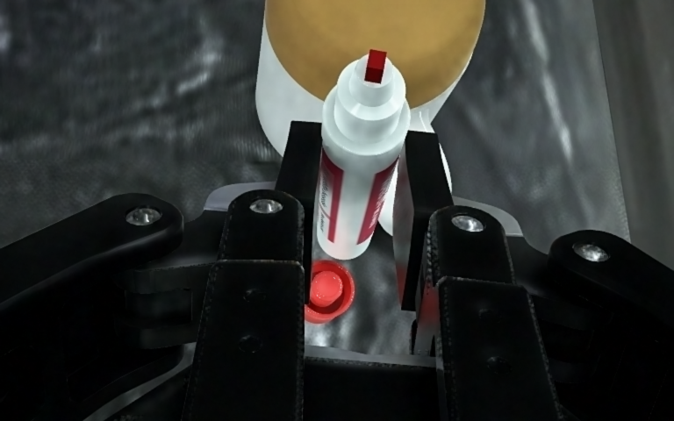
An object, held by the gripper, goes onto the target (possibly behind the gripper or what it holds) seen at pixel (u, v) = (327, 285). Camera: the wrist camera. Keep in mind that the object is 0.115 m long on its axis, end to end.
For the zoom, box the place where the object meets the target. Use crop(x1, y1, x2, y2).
crop(270, 110, 480, 320)
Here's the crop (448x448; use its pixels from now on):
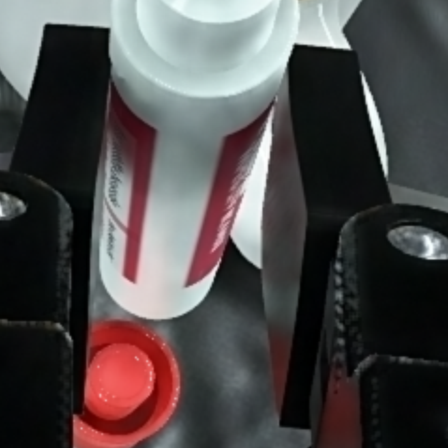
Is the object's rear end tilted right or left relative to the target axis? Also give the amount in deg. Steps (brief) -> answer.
Lower end at (157, 264)
50 mm back along its center line: (177, 157)
If it were straight, that would be at (220, 161)
The difference has a component of 42.8 px left
At about 8.55 px/mm, that's 42.8 / 8.55 = 5.0 mm
Its rear end leans asin(5.0 / 50) = 6° that way, so its lower end points right
Answer: 6 degrees left
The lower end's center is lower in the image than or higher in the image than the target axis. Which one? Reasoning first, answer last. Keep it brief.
Lower end at (157, 264), target at (122, 375)
Gap along the axis ≈ 4.1 mm
Pushed straight on, it lands at (153, 270)
Its miss has a component of 105.2 px toward the top of the picture
Scale that way ≈ 6.64 px/mm
Offset = 105.2 / 6.64 = 15.8 mm
Answer: Higher
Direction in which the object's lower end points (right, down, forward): [-0.04, 0.28, 0.96]
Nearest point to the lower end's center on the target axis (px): (125, 370)
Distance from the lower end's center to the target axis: 16.5 mm
